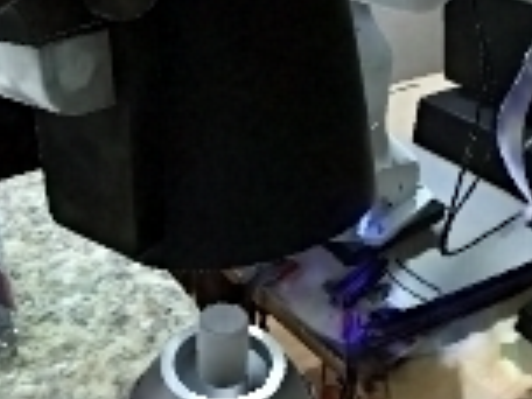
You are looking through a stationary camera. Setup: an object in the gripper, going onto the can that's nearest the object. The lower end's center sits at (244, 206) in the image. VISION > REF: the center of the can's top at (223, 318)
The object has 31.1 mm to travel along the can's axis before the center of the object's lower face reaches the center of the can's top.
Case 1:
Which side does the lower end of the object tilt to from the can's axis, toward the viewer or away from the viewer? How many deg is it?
10 deg toward
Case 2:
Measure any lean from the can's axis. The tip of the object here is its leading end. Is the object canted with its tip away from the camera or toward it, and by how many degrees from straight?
Tip toward the camera, 10°
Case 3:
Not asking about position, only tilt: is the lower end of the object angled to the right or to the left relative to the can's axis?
right
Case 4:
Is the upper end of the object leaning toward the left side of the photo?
Yes
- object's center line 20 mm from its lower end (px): (223, 106)
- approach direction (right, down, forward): [0.00, 0.80, 0.60]
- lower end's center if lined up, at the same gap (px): (224, 199)
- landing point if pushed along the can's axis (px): (240, 325)
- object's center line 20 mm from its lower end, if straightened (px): (247, 110)
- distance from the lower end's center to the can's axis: 4.5 mm
